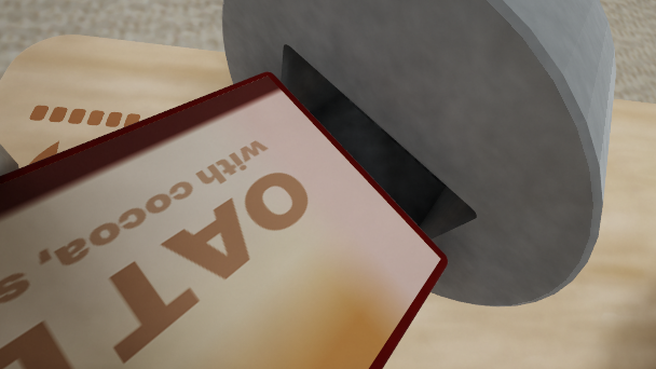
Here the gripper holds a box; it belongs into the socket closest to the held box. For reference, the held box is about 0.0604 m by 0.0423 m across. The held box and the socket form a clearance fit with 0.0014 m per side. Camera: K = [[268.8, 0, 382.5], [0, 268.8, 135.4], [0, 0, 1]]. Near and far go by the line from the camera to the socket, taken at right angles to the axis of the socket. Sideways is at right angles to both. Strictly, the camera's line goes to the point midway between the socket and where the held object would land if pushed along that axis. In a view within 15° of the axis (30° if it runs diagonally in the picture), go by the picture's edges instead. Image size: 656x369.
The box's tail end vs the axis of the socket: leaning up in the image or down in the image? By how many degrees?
3.9° up

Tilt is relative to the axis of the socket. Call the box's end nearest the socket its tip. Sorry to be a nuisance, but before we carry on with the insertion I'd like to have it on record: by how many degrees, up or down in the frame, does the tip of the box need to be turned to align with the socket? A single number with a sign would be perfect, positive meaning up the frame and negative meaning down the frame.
+3.9°

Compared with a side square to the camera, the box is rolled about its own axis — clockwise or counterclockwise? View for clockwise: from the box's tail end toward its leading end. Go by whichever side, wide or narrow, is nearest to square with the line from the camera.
Counterclockwise

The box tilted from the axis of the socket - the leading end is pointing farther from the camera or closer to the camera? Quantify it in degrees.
1.5° closer

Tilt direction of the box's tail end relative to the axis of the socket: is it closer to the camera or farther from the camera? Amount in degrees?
1.5° farther
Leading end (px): (336, 188)
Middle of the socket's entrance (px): (352, 165)
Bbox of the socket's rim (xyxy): [276, 40, 480, 253]
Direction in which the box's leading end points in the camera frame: [0.63, -0.49, 0.60]
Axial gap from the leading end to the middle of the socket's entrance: 8.5 mm
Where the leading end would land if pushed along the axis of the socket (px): (354, 170)
